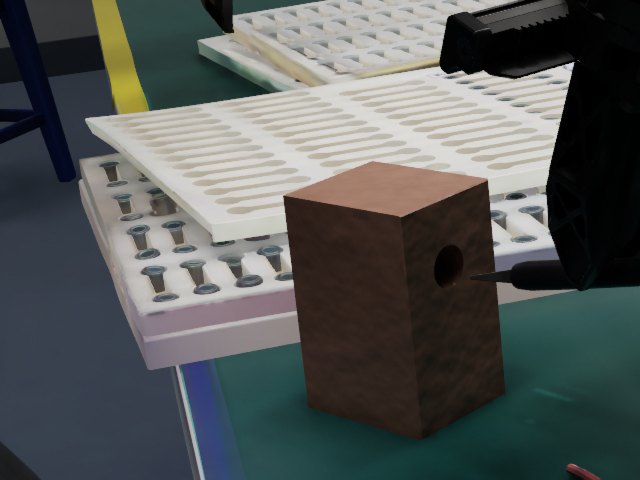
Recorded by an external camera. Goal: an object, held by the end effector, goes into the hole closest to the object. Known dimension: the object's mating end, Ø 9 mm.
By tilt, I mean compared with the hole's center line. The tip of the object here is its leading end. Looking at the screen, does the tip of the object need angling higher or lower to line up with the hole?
Higher

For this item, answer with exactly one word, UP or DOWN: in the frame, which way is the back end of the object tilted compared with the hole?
UP

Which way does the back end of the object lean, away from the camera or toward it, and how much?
Toward the camera, 13 degrees.

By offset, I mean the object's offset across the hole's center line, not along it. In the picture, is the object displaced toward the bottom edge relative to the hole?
Yes
